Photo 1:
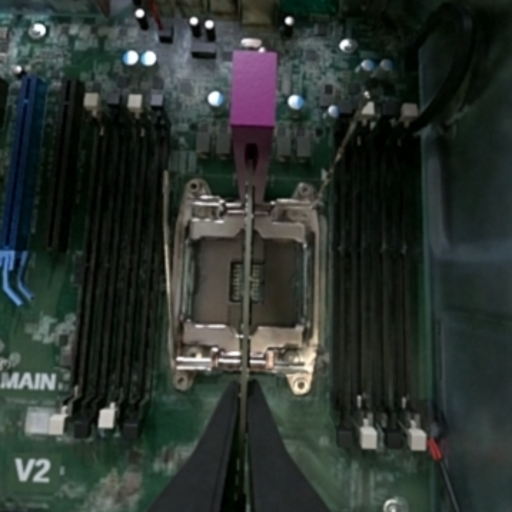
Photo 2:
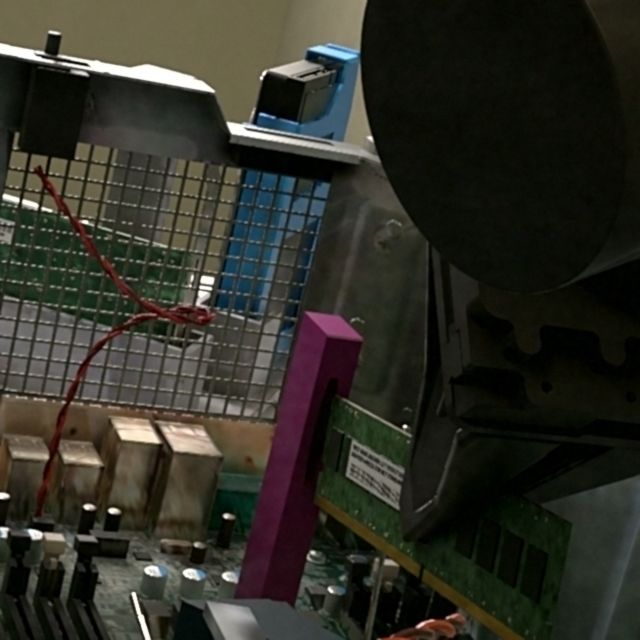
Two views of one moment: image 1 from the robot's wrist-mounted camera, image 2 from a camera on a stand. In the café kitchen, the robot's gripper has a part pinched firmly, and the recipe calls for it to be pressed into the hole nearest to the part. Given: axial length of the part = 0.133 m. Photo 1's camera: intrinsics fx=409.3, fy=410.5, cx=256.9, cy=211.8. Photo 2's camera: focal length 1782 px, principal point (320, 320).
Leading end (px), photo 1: (250, 180)
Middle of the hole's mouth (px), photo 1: (251, 159)
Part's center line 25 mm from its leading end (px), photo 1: (248, 256)
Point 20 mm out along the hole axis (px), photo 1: (249, 221)
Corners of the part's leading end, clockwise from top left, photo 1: (248, 159), (253, 159), (252, 197), (248, 197)
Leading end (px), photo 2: (325, 449)
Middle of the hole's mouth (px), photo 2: (321, 431)
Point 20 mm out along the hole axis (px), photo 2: (344, 459)
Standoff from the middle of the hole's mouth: 0.6 cm
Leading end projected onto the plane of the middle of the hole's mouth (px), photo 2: (318, 440)
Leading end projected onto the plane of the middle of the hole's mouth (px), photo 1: (251, 162)

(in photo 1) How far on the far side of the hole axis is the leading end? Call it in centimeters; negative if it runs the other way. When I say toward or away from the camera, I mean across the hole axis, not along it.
0.3

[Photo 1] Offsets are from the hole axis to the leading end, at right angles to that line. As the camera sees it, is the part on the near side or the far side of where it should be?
the far side

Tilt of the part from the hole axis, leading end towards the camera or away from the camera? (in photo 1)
Away

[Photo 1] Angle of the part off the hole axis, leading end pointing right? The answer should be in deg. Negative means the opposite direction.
0

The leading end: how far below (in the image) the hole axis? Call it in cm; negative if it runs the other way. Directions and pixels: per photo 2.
0.3

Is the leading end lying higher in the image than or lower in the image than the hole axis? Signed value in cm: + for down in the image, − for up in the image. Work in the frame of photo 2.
0.3

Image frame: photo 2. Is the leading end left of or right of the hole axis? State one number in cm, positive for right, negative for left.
-0.1

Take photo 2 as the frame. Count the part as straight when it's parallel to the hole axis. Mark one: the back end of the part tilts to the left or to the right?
right

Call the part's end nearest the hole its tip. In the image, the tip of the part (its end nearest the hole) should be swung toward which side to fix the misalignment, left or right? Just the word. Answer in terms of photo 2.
right
